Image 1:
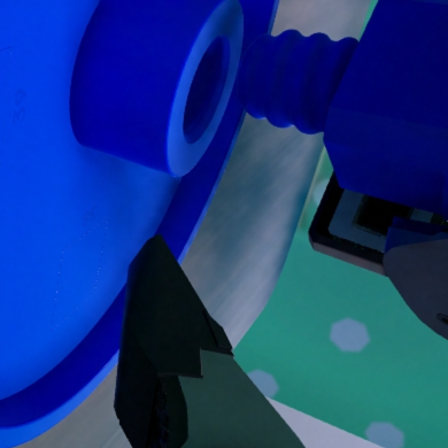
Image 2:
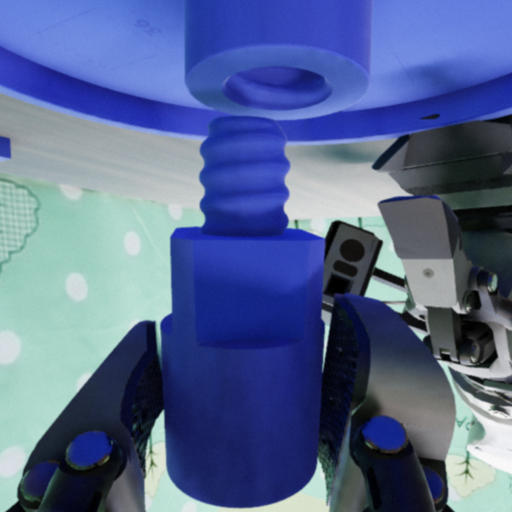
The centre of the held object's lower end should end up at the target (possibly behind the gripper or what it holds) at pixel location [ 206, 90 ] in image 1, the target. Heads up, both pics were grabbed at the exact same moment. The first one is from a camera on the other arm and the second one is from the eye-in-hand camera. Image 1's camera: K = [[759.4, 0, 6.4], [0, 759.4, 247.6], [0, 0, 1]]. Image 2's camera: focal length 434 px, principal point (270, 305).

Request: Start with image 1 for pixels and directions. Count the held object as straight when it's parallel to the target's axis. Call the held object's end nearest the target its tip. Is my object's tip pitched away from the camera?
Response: Yes.
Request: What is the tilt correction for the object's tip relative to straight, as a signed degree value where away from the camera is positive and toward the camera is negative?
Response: -9°
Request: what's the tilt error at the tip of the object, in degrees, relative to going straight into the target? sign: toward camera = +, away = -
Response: -9°
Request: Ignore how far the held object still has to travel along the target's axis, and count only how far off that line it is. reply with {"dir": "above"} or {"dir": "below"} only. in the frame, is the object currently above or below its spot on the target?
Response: {"dir": "above"}
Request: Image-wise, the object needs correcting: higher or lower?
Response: Lower
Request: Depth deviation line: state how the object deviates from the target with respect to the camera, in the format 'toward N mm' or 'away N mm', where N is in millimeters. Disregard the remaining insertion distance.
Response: away 4.0 mm
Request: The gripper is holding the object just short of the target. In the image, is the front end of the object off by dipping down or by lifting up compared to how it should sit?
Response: down
